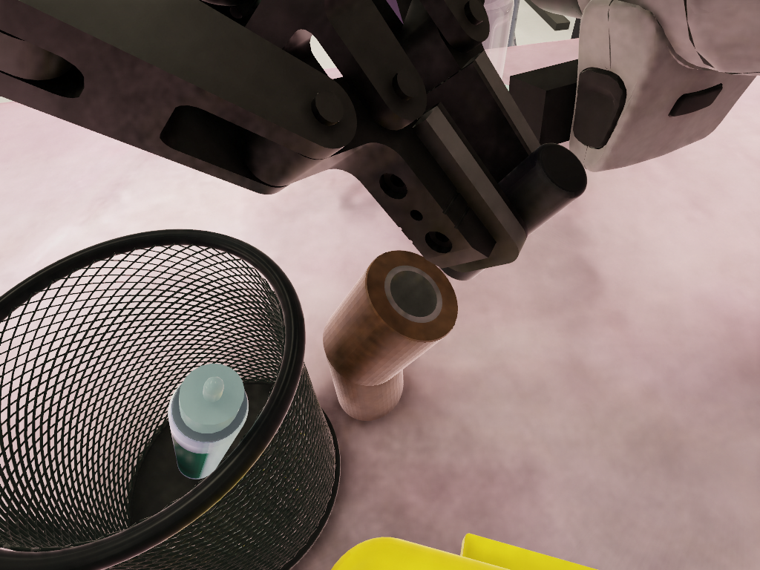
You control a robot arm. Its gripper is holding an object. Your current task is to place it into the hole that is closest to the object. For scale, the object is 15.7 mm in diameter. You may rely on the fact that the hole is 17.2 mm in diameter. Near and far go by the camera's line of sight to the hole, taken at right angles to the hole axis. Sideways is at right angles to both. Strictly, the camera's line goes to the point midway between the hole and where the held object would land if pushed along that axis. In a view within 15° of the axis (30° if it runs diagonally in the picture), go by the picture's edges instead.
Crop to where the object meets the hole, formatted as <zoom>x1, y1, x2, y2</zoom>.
<zoom>360, 110, 630, 380</zoom>
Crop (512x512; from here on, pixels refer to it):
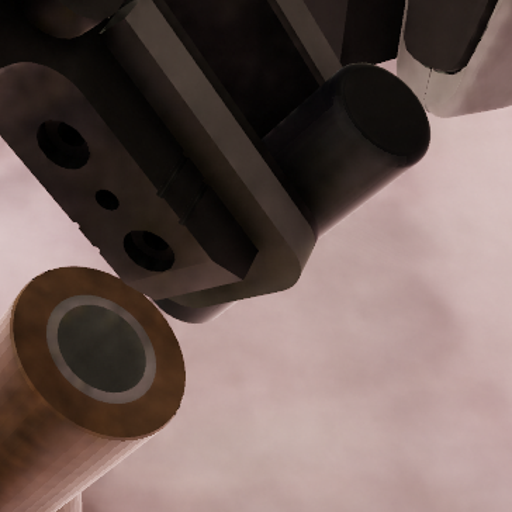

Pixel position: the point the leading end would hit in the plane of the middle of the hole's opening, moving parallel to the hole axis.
(116, 344)

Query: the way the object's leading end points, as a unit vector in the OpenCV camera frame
[-0.36, 0.37, 0.86]

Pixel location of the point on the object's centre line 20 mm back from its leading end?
(261, 213)

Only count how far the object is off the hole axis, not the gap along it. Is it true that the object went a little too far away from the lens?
Yes

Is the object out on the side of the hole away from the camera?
Yes

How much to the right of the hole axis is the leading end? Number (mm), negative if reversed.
1.4

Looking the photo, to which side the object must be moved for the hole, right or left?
Left

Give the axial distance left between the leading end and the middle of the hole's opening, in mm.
21.4

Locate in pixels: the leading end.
(184, 277)

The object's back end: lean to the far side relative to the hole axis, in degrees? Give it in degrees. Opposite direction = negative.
-9

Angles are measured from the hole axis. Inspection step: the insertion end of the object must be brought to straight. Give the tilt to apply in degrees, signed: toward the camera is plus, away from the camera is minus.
9°

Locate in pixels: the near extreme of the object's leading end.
(155, 305)

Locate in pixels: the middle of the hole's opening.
(102, 347)
